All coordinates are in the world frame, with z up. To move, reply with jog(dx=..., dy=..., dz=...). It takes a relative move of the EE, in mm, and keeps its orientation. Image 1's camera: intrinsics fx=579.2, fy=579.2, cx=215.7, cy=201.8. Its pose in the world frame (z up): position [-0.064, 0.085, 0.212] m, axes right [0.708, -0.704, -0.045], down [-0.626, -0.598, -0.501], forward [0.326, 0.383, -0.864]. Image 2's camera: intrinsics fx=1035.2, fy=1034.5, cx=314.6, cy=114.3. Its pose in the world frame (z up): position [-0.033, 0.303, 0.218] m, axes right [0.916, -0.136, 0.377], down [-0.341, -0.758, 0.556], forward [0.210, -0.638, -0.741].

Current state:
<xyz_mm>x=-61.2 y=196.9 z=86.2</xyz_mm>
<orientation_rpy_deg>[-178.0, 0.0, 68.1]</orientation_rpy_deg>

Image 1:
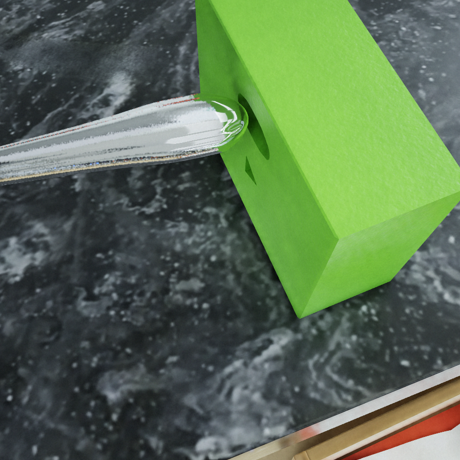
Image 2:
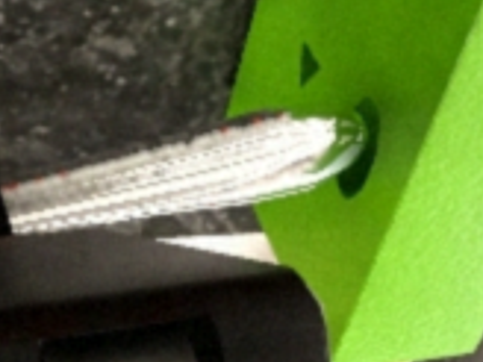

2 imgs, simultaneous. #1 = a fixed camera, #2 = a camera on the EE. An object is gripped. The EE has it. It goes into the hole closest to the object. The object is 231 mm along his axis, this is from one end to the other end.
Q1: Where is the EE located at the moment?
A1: x=-61.2 y=196.9 z=86.2
